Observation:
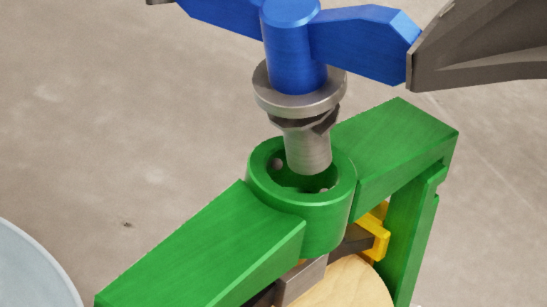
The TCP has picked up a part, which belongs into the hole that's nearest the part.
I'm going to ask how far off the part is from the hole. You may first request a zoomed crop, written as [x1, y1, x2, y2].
[210, 30, 450, 270]
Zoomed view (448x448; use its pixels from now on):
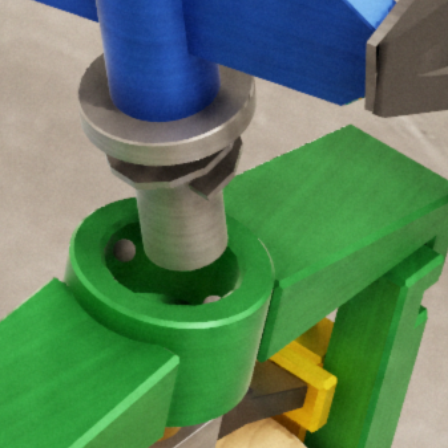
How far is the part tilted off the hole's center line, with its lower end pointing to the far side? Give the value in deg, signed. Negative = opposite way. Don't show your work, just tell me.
7.2
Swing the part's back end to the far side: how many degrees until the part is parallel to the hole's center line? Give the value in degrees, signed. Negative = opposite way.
7.2
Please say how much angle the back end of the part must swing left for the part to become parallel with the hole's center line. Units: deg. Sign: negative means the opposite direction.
-13.8
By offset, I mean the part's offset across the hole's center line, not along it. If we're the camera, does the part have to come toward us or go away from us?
away from us
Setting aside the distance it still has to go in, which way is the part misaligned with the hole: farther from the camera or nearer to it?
Nearer
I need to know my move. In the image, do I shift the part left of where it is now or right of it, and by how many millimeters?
Left of it, 1.6 mm
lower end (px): [186, 249]
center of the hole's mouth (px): [173, 257]
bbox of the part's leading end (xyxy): [144, 220, 228, 278]
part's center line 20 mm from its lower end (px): [172, 143]
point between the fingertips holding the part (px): [110, 9]
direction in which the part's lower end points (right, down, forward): [0.11, 0.73, 0.68]
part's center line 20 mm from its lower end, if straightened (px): [209, 136]
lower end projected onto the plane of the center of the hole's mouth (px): [182, 271]
